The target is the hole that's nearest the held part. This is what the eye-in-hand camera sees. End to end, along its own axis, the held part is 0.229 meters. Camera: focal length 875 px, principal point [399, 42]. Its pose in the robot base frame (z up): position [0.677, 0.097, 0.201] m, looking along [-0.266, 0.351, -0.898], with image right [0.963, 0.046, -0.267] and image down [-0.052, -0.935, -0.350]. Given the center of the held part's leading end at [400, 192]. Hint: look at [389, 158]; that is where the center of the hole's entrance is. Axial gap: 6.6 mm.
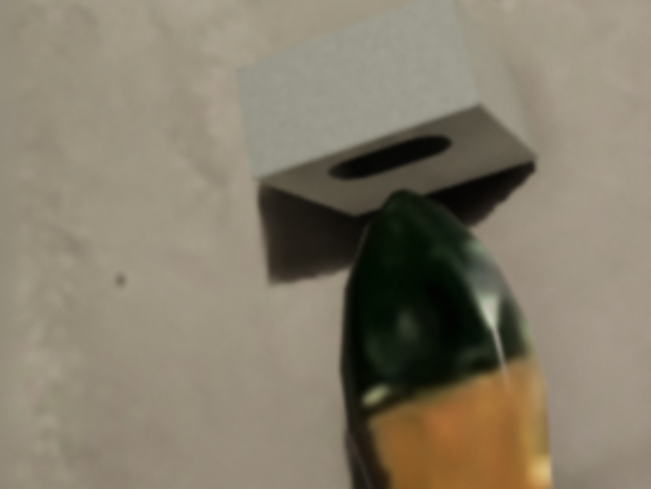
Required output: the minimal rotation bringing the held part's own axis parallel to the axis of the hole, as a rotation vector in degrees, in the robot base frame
[1, 0, 0]

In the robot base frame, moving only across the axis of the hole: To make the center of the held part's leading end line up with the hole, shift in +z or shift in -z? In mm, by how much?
2.7 mm +z

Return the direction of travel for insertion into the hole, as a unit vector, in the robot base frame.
[-0.26, 0.97, 0.00]

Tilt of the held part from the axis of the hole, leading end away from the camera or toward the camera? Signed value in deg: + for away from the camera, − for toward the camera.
1

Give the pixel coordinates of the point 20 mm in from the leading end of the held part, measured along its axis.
[422, 293]

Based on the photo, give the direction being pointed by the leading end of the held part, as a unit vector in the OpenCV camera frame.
[-0.20, -0.89, 0.42]

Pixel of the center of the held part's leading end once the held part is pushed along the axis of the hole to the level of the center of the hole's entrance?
[394, 161]

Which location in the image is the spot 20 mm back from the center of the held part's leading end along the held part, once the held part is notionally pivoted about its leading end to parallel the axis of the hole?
[422, 293]
